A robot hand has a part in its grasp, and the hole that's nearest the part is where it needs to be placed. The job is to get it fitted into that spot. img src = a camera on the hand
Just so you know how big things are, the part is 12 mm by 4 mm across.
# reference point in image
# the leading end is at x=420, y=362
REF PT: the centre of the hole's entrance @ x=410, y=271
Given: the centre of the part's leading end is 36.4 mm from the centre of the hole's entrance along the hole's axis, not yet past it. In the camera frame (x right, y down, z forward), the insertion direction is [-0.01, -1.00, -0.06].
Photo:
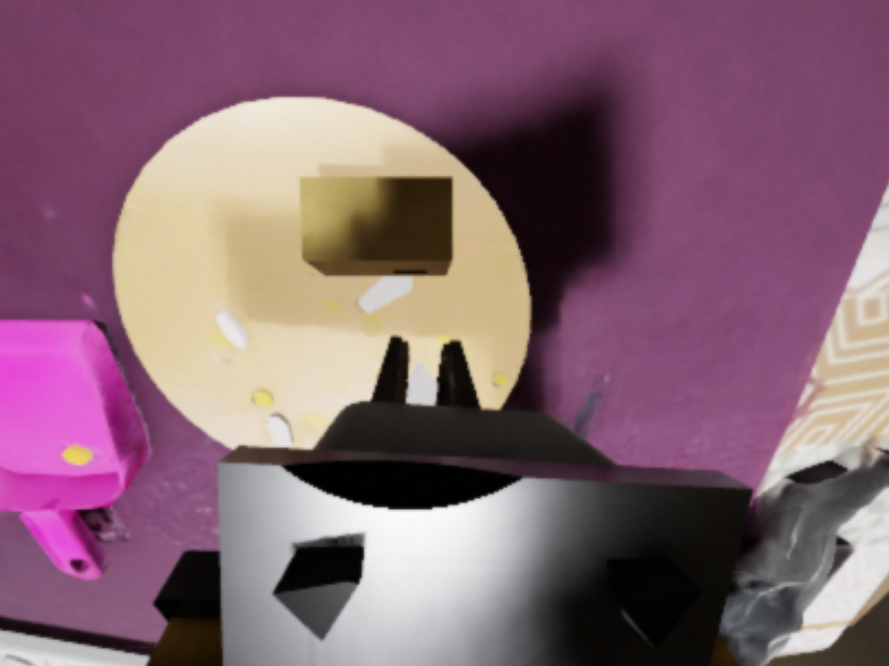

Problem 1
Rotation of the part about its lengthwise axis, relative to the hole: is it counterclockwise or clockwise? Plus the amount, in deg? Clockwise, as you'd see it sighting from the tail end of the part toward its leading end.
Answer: Unclear from this view: probably between 10 deg clockwise and 22 deg counterclockwise. I'd look again from closer, or from another side.

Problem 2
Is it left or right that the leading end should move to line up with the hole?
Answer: Left

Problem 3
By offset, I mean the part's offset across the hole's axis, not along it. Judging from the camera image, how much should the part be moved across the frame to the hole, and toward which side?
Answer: 3.3 mm toward the left

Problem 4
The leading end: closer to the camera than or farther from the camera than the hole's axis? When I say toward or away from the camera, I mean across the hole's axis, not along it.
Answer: Closer

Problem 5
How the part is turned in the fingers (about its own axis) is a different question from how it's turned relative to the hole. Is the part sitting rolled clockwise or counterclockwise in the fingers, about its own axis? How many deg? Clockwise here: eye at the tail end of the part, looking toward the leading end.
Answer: Can't tell exactly from this view: probably between 15 deg clockwise and 18 deg counterclockwise. I'd look again from closer, or from another side.

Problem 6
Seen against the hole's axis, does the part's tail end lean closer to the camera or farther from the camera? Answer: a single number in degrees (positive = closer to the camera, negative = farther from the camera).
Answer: -1

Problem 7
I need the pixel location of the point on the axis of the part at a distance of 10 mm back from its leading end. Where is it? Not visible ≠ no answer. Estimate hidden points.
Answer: x=421, y=388

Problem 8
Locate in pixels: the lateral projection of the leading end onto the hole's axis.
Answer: x=411, y=360

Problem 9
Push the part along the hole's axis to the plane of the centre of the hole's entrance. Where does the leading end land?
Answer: x=419, y=263
